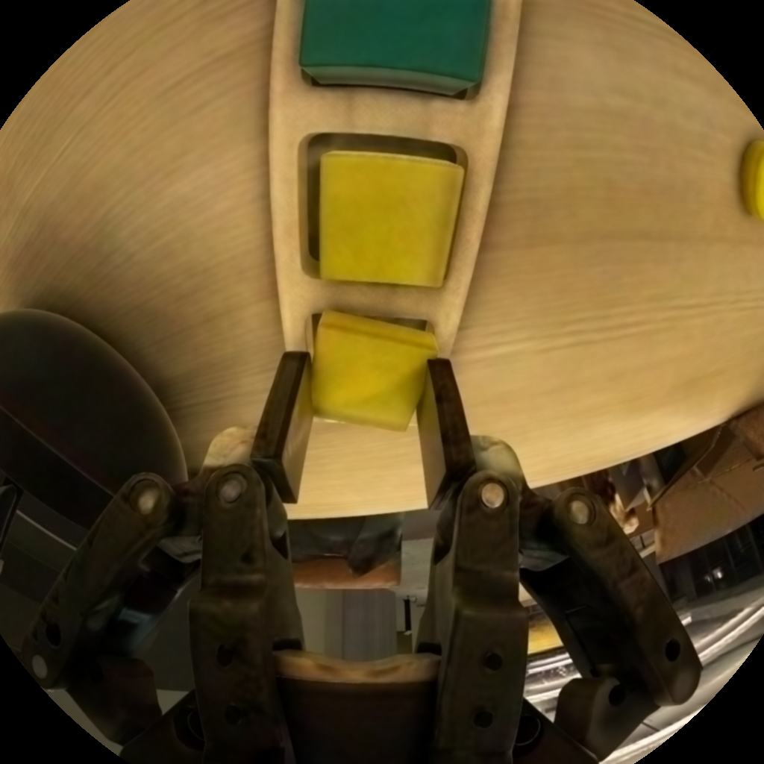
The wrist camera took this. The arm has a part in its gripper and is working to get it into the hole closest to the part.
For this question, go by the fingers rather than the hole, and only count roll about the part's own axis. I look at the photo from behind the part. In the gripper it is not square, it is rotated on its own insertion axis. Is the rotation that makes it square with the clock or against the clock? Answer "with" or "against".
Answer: against
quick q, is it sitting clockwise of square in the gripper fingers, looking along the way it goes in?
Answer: yes
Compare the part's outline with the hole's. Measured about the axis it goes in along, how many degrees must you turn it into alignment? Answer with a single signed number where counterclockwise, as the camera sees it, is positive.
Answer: +9 degrees
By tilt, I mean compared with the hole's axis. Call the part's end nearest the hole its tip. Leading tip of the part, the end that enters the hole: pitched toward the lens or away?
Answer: Away
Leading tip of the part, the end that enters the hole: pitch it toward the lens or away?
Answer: Toward the lens
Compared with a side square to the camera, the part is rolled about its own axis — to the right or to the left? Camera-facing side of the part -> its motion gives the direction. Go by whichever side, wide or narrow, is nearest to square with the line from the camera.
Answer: Right
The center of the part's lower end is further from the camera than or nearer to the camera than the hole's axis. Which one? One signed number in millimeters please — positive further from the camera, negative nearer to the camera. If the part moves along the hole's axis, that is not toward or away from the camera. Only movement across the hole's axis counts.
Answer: -4.8
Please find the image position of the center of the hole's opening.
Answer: (366, 366)
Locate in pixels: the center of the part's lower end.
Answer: (367, 365)
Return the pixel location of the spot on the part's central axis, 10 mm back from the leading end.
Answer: (366, 384)
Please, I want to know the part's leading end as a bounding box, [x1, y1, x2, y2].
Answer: [310, 307, 434, 411]
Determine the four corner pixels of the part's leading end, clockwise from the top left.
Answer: (324, 307), (434, 332), (403, 411), (310, 394)
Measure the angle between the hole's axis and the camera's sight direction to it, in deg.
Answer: 41°
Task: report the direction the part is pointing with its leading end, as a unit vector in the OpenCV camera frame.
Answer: [-0.01, -0.60, 0.80]
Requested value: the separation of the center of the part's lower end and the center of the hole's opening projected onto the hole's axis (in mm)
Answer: 5.0 mm
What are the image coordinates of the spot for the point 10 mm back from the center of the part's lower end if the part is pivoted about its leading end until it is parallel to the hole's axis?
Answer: (367, 388)
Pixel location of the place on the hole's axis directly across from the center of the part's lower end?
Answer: (366, 376)
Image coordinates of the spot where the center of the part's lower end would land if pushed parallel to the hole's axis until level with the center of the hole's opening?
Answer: (368, 355)
